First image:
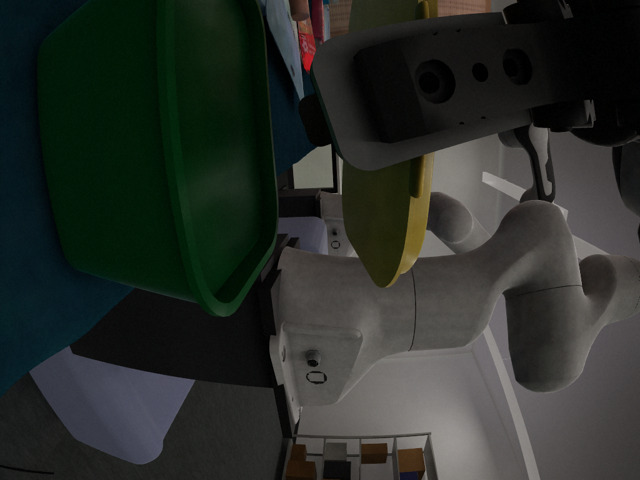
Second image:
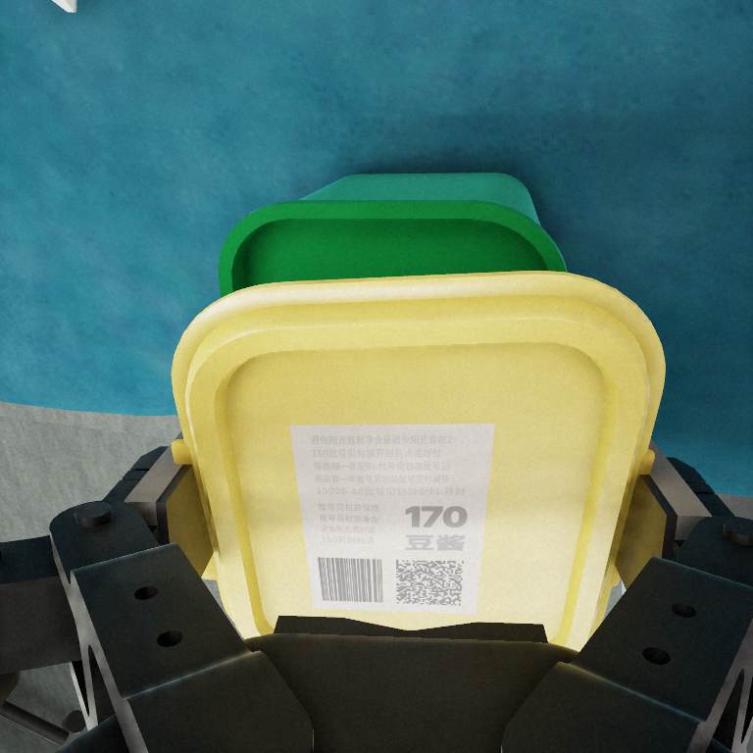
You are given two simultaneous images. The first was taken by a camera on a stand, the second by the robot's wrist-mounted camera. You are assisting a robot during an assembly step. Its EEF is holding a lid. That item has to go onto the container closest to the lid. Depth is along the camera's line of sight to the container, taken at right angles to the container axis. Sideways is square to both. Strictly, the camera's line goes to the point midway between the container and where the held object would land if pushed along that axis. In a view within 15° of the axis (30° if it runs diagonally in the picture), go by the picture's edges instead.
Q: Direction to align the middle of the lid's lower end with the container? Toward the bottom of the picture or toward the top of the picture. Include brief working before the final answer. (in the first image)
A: Leading end at (366, 99), container at (240, 116)
Gap along the axis ≈ 34.4 mm
Pushed straight on, it lands at (251, 107)
Its miss has a component of 7.4 px toward the top of the picture
Scale that way ≈ 3.41 px/mm
Offset = 7.4 / 3.41 = 2.2 mm
Answer: down
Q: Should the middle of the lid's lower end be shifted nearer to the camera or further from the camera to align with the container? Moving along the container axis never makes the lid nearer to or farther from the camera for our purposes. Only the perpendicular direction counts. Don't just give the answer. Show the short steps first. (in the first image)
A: The first image: leading end at (366, 99), container at (240, 116)
The second image: leading end at (408, 506), container at (386, 405)
Let g be the gap along the axis, d the offset away from the first image's camera, and s the offset downward in the first image
s ≈ -2.2 mm
In the first image it looks 36.3 mm out along the axis: 0.95 g + 0.32 d = 36.3
In the second image it looks 10.1 mm across the axis (right is positive): 0.93 d + 0.38 s = 10.1
Solving: g = 34.2 mm, d = 11.8 mm
Answer: nearer
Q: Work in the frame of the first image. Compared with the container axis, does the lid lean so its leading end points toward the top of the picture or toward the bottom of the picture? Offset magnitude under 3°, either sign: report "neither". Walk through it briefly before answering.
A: Leading end at (366, 99)
10 mm back along its center line: (399, 102)
If it were straight, that would be at (400, 99)
The difference has a component of 3.4 px toward the bottom of the picture
At about 3.29 px/mm, that's 3.4 / 3.29 = 1.0 mm
Its back end leans asin(1.0 / 10) = 6° that way, so its leading end points toward the top of the picture
Answer: up
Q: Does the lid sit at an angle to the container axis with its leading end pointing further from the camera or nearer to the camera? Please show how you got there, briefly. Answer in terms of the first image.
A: Leading end at (366, 99)
10 mm back along its center line: (399, 102)
If it were straight, that would be at (400, 99)
The difference has a component of 0.9 px further from the camera
At about 0.56 px/mm, that's 0.9 / 0.56 = 1.6 mm
Its back end leans asin(1.6 / 10) = 9° that way, so its leading end points nearer to the camera
Answer: nearer
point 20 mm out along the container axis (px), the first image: (314, 109)
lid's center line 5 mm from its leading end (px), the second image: (408, 528)
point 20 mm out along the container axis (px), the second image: (365, 461)
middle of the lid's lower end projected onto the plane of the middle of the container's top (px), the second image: (439, 399)
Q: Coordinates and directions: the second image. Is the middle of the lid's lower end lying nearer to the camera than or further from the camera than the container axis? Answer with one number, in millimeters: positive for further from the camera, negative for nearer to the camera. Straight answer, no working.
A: -5.9
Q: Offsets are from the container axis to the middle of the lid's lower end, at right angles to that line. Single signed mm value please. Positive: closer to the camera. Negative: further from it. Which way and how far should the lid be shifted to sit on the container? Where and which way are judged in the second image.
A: -5.9
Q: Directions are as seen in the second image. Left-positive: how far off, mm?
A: -10.5 mm
